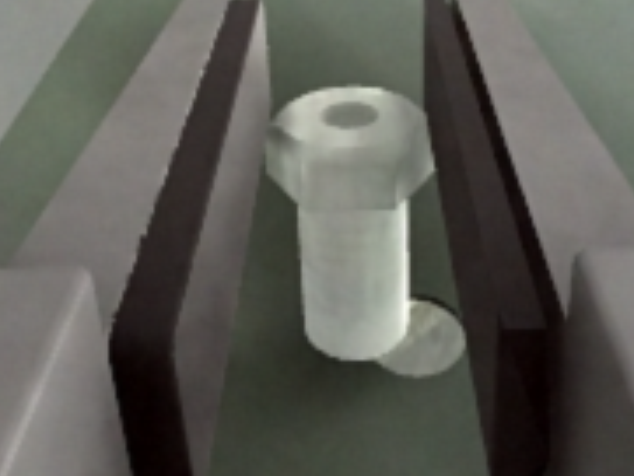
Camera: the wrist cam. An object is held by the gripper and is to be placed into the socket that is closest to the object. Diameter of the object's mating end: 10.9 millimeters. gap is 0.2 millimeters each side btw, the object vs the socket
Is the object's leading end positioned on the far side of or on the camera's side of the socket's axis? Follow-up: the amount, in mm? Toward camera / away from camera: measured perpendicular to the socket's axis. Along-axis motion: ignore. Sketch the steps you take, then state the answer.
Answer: Leading end at (356, 327), socket at (414, 333)
Gap along the axis ≈ 3.7 mm
Pushed straight in, it lands at (357, 351)
Its miss has a component of 18.8 px towards the camera
Scale that way ≈ 7.39 px/mm
Offset = 18.8 / 7.39 = 2.5 mm
=> 2.5 mm to the camera's side
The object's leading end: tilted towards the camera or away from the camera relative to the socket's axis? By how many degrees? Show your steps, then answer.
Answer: If it were straight, the object would be seen about 42° from end-on
It's seen about 50° from end-on
Its rear end leans 50 - 42 = 8° away from the camera, so its leading end points towards the camera
=> 8° towards
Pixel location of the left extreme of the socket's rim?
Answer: (363, 333)
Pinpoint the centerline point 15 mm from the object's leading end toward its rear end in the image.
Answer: (352, 205)
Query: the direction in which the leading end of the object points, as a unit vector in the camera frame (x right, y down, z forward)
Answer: [0.03, 0.94, 0.33]
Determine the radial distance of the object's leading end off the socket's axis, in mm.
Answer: 6.8
